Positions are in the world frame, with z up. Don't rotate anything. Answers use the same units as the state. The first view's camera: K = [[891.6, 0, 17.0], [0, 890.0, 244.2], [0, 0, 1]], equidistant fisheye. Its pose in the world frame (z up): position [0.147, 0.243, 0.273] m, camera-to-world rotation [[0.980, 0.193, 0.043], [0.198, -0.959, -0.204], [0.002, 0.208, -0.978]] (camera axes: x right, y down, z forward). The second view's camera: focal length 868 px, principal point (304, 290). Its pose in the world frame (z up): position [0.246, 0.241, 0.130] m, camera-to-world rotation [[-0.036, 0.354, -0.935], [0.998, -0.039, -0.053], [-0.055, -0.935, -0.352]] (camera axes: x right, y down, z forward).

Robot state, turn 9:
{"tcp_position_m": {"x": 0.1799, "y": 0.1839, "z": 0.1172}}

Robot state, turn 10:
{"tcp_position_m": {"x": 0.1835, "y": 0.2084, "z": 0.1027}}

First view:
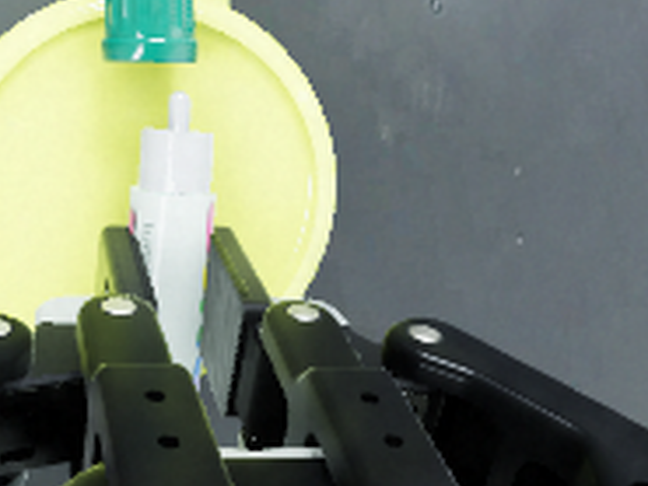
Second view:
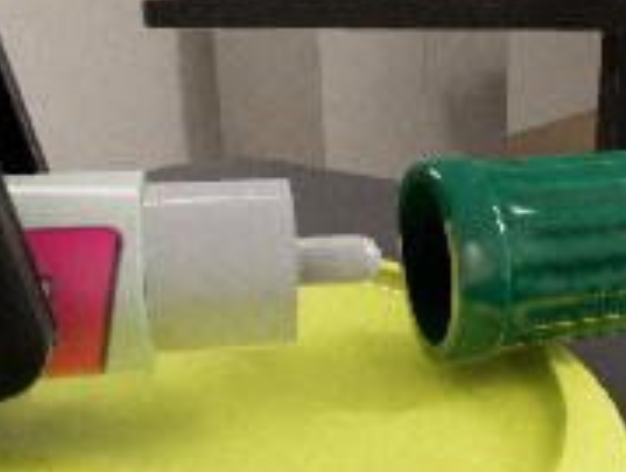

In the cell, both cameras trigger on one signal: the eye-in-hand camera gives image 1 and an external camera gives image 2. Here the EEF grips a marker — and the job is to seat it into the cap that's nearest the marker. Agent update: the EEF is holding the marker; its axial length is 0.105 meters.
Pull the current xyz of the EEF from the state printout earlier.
{"x": 0.1835, "y": 0.2084, "z": 0.1027}
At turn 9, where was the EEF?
{"x": 0.1799, "y": 0.1839, "z": 0.1172}
